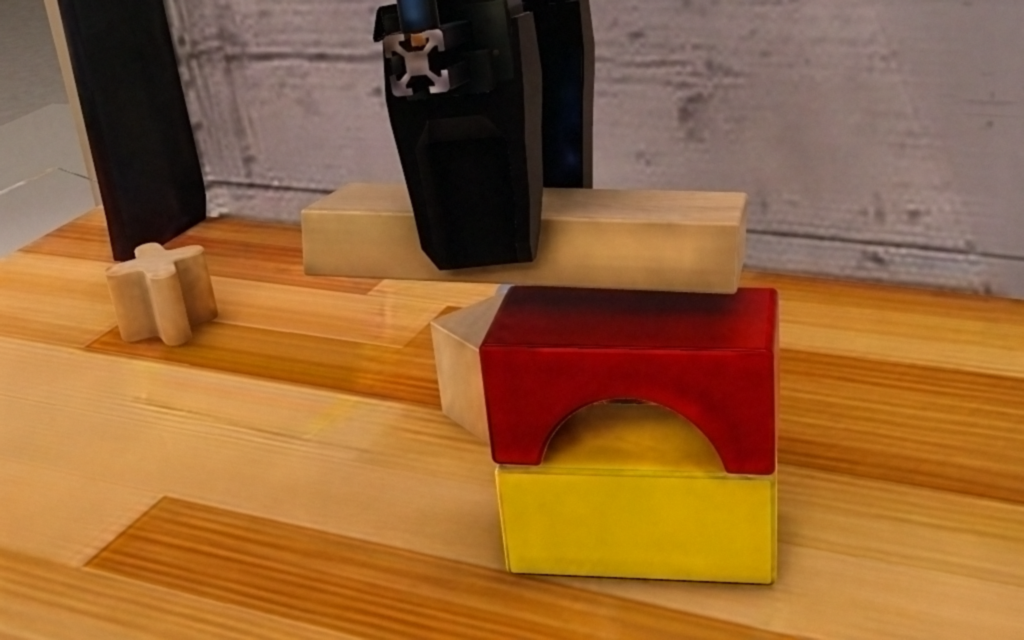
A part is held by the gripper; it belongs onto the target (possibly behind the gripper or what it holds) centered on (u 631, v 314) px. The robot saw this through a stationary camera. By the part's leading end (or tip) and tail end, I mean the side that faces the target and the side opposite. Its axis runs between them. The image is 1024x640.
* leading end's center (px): (527, 266)
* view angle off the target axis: 63 degrees
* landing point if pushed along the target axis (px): (531, 315)

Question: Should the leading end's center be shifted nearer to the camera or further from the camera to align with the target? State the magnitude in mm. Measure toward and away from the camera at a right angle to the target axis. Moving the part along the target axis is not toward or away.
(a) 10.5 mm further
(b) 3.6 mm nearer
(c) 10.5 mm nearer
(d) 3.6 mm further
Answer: b

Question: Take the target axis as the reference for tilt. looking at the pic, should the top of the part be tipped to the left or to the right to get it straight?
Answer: left

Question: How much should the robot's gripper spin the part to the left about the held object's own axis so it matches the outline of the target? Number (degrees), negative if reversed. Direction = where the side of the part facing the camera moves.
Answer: 0

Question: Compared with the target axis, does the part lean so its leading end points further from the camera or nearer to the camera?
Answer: nearer

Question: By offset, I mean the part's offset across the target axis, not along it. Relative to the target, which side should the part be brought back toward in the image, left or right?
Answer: Right

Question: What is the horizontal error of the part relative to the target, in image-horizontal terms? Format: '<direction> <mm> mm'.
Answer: left 21.3 mm
